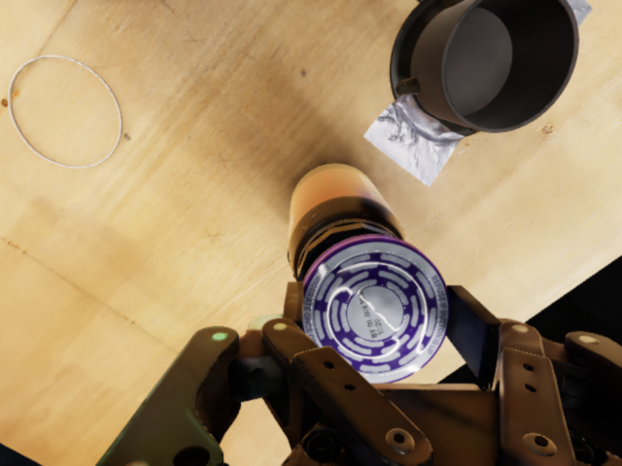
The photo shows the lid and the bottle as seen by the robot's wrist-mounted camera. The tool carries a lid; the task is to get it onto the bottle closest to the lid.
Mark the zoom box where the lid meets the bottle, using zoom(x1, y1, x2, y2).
zoom(230, 200, 460, 430)
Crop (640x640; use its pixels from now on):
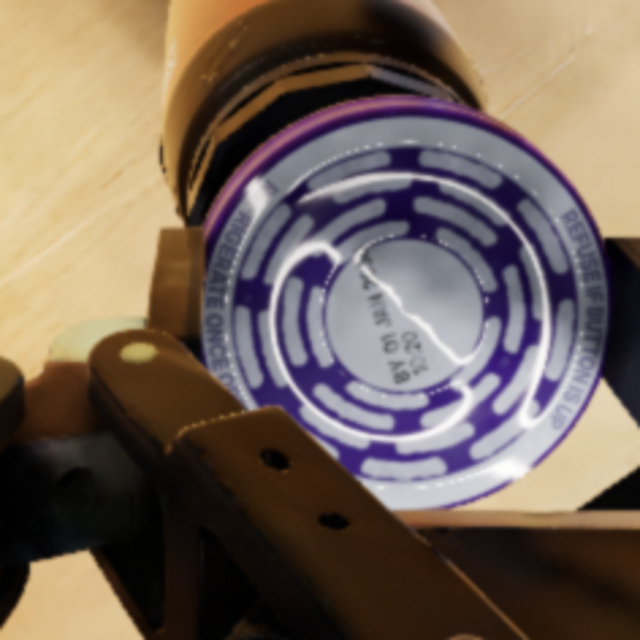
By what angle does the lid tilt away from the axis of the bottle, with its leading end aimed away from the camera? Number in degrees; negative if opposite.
15
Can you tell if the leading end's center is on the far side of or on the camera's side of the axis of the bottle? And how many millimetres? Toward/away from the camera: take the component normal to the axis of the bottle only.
0.4 mm to the camera's side
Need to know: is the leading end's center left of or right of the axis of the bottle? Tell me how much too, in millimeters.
3.5 mm right
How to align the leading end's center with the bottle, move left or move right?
left
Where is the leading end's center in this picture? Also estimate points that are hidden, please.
(394, 299)
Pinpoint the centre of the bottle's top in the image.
(350, 225)
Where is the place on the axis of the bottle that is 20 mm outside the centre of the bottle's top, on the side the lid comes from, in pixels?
(367, 285)
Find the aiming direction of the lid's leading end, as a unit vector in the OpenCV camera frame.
[-0.02, -0.12, 0.99]
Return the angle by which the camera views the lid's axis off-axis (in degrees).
21
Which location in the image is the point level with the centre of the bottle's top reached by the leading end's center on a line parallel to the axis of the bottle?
(367, 218)
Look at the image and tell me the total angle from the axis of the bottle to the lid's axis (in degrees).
16
